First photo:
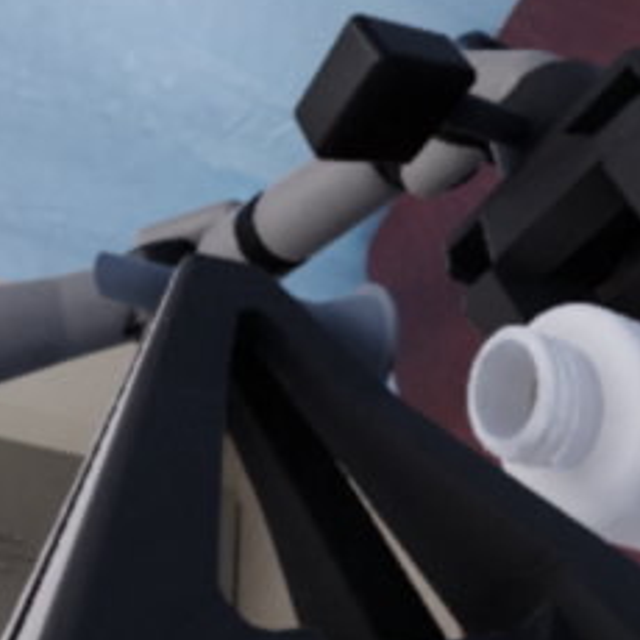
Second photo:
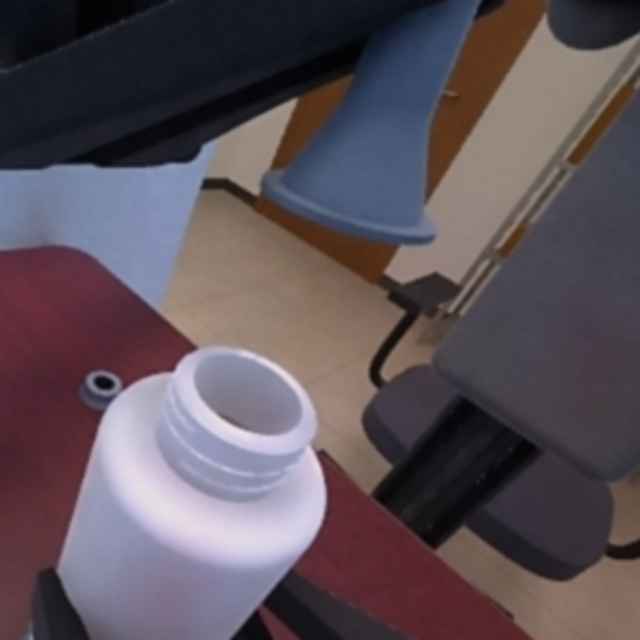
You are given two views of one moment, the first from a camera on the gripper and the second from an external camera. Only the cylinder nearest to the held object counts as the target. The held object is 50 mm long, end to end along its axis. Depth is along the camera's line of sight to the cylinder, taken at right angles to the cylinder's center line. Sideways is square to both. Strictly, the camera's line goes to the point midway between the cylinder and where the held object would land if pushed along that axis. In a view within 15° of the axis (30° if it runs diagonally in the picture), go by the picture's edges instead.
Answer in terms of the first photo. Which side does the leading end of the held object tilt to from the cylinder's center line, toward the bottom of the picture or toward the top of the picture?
up

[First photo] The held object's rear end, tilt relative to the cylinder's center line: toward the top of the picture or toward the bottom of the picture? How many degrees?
2 deg down

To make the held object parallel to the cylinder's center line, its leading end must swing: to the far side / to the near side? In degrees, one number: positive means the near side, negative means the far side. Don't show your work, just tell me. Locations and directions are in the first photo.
5

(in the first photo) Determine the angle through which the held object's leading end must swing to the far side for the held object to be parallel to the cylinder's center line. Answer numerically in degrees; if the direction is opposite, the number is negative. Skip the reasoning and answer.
-5
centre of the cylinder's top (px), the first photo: [504, 387]
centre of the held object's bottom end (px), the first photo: [362, 345]
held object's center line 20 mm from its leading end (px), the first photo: [264, 318]
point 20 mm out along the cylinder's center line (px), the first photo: [419, 360]
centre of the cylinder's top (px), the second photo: [248, 391]
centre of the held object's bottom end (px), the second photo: [345, 207]
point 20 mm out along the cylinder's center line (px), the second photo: [302, 288]
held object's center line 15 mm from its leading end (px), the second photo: [400, 75]
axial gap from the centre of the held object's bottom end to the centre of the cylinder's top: 32.1 mm
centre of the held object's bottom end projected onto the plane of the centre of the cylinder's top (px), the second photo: [249, 389]
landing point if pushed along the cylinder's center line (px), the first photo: [502, 389]
